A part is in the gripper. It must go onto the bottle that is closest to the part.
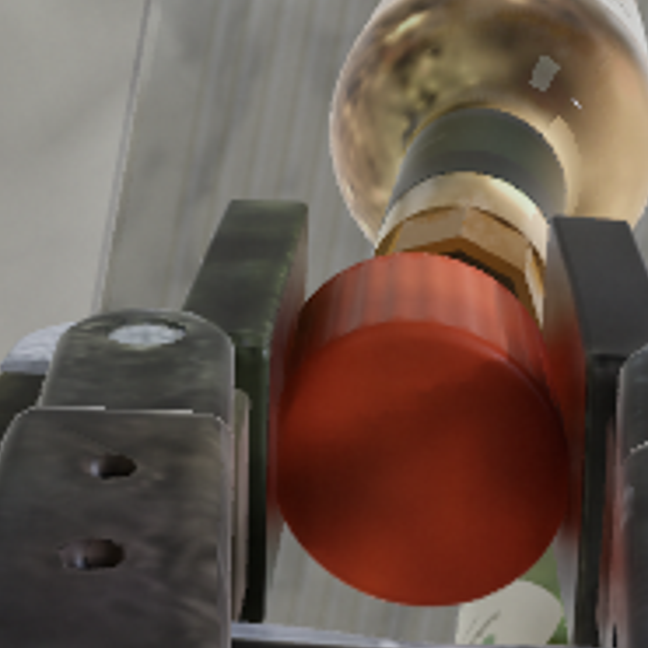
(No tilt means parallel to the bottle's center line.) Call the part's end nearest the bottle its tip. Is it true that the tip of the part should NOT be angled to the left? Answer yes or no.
yes
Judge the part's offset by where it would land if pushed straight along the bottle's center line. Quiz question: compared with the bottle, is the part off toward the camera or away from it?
Toward it
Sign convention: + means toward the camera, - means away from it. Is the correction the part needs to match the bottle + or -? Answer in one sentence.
The correction is -.
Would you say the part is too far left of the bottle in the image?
Yes
